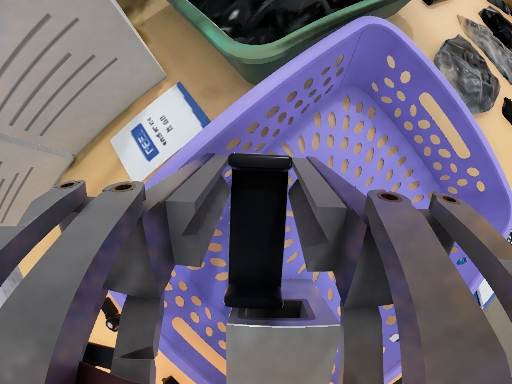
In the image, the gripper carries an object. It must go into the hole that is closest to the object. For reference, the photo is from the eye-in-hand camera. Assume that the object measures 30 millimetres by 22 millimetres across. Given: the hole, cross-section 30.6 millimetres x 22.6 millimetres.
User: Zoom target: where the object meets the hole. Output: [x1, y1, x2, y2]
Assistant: [120, 120, 360, 360]
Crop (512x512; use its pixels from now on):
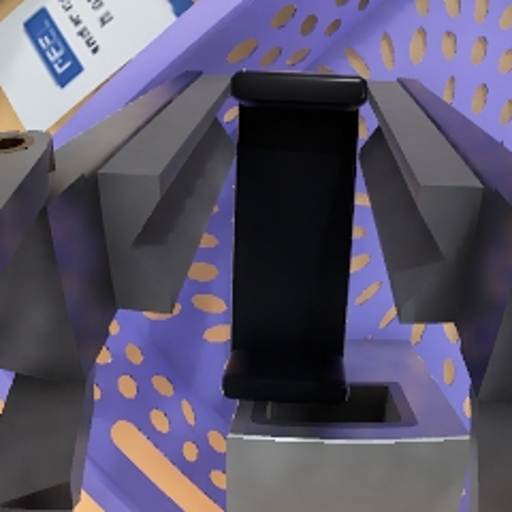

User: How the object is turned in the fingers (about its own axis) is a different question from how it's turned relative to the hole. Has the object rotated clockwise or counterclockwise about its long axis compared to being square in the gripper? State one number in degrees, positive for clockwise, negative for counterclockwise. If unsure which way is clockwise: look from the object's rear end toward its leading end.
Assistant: -0.5

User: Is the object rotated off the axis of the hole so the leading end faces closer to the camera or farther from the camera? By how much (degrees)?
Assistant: 4.6° farther

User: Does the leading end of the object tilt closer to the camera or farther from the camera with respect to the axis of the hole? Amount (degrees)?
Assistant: 4.6° farther

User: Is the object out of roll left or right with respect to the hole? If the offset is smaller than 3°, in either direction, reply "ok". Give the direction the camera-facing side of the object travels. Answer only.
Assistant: ok

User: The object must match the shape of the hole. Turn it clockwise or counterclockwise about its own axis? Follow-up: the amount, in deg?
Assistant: 0.8° clockwise

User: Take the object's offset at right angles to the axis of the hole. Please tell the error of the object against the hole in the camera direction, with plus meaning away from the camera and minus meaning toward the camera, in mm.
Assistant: +6.2 mm

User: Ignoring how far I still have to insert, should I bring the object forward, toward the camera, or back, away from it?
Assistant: I should bring it forward.

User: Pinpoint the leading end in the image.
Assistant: (285, 384)

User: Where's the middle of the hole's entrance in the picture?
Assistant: (332, 402)

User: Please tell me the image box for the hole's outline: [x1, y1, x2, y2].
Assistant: [265, 381, 403, 422]

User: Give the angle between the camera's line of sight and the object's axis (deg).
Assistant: 62.2

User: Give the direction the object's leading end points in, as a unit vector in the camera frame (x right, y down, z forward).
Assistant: [-0.05, 1.00, 0.03]

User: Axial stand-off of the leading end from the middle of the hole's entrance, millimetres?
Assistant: 1.4 mm

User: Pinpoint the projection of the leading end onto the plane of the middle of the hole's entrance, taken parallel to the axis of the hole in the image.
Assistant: (285, 389)

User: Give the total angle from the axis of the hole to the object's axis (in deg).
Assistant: 4.7
